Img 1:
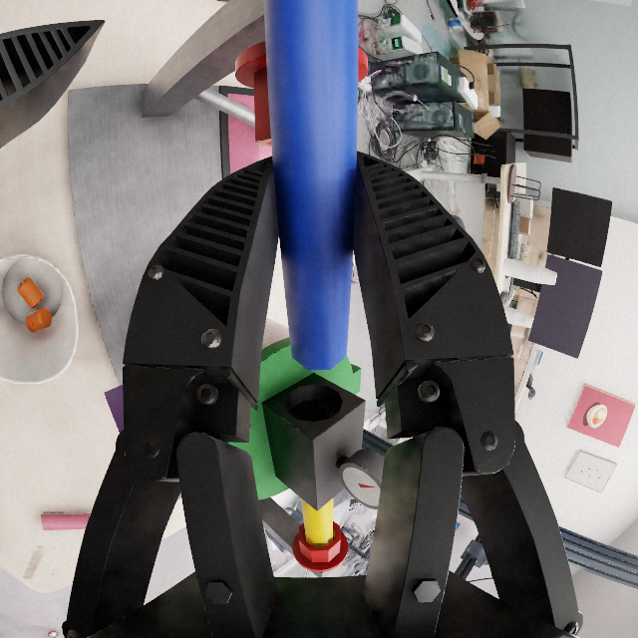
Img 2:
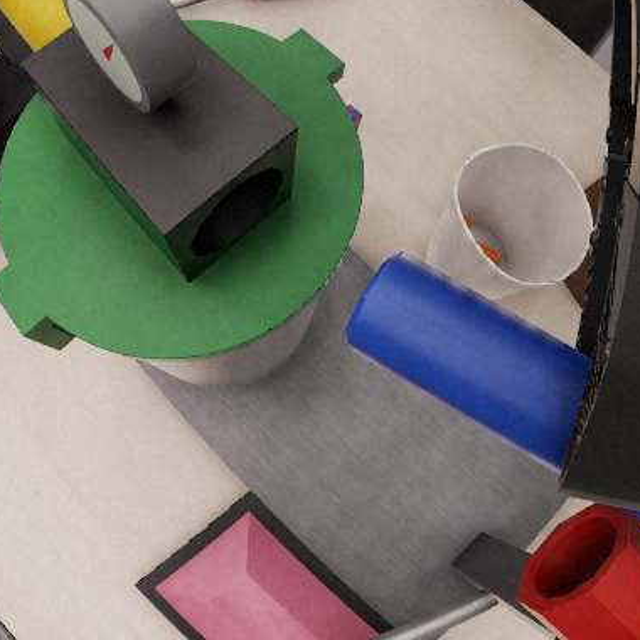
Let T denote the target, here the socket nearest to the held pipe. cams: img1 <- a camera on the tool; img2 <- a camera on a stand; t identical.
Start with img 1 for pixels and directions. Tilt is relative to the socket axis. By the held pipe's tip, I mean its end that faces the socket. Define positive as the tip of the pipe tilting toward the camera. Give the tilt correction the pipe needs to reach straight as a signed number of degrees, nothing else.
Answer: 16

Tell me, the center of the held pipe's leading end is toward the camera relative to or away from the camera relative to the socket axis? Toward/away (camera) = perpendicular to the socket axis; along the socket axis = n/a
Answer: Toward

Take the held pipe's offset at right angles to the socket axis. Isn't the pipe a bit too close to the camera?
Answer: Yes

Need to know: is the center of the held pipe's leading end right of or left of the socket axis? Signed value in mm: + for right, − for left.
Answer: 3.4

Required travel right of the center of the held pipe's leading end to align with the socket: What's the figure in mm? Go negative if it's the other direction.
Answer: -3.4

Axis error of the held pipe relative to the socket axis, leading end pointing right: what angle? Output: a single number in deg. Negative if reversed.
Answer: 0
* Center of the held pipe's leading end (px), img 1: [319, 351]
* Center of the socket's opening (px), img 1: [313, 401]
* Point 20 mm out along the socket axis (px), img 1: [312, 369]
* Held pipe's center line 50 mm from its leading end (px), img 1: [316, 242]
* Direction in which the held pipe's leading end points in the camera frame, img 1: [0.02, 0.75, 0.66]
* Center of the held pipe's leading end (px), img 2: [370, 297]
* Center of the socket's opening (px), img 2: [238, 213]
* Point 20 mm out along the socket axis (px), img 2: [294, 271]
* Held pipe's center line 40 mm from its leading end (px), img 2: [533, 392]
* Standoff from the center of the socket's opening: 37.1 mm
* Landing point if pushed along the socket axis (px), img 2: [253, 179]
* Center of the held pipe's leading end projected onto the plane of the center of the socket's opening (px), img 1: [320, 417]

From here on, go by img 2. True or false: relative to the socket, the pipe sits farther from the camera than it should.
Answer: False

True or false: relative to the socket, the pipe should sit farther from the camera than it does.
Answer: True

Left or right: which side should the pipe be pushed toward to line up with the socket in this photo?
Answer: left
